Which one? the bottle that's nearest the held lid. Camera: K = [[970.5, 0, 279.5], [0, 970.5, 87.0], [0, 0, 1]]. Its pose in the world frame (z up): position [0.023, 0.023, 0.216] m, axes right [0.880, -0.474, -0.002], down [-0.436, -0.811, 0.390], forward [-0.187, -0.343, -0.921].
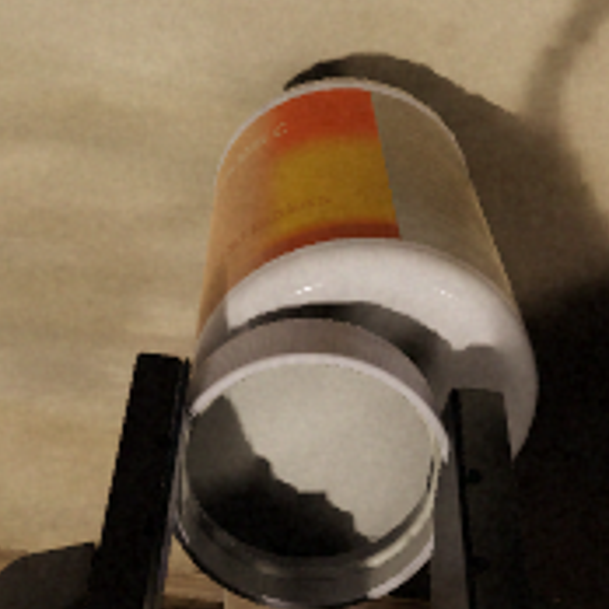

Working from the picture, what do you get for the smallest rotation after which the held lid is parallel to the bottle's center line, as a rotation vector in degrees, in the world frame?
[8, -4, 0]

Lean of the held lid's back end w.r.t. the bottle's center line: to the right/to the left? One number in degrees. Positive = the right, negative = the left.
0.6

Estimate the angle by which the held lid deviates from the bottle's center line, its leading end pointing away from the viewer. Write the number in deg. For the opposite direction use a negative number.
9.4

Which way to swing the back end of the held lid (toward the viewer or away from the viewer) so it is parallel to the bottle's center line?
Away

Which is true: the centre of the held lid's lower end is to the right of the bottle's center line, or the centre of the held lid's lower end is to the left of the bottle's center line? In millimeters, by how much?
Left, 9.0 mm

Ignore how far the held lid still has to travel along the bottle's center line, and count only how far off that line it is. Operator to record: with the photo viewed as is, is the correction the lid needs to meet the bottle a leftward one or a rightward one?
Rightward

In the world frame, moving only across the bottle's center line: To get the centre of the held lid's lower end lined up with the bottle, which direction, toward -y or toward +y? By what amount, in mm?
-y, 6.4 mm

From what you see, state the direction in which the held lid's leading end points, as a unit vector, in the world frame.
[-0.08, -0.15, -0.99]

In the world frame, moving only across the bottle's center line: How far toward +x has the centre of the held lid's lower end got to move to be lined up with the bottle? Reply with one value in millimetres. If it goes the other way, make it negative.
7.0

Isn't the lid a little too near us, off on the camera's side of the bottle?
Yes

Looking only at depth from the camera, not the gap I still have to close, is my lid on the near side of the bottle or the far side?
It's on the near side.

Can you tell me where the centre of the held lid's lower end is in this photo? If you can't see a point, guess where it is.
[307, 439]

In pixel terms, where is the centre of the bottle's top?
[365, 414]

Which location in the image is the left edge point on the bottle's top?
[199, 425]

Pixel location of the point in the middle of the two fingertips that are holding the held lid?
[314, 401]

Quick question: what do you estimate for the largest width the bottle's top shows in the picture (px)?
332 px

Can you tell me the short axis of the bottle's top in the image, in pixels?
263 px

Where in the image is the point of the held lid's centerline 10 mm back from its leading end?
[309, 481]

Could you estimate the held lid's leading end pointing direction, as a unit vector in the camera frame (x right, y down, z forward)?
[0.00, -0.23, 0.97]

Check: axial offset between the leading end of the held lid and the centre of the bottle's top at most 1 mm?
No

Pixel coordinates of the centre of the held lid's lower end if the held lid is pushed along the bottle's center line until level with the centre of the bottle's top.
[306, 403]

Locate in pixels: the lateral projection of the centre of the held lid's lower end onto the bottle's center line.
[369, 451]

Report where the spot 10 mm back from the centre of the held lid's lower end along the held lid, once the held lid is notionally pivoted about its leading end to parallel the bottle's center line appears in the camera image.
[309, 491]
